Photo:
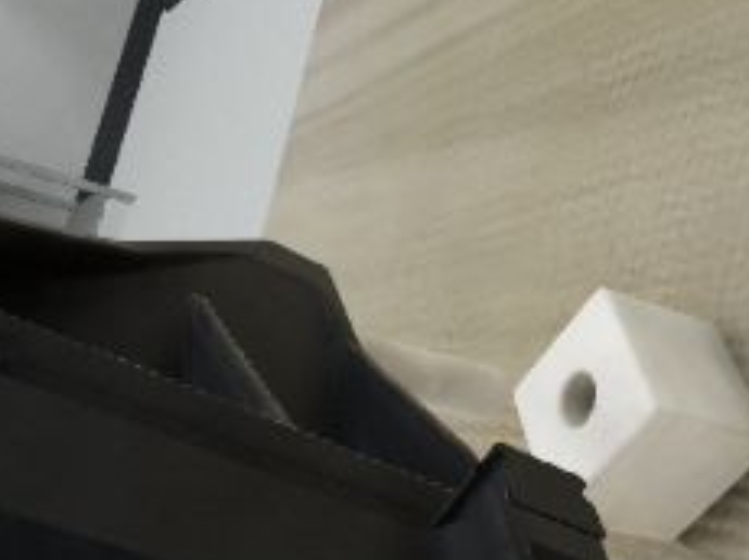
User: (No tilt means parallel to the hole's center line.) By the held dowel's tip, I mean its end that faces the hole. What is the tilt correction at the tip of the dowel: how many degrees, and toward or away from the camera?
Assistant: 11° toward the camera
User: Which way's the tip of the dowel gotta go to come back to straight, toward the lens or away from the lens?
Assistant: Toward
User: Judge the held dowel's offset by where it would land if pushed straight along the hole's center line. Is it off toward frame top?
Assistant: No
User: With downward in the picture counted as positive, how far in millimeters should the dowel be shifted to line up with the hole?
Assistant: -3 mm
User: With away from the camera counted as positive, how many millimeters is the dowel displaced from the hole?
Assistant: 3 mm
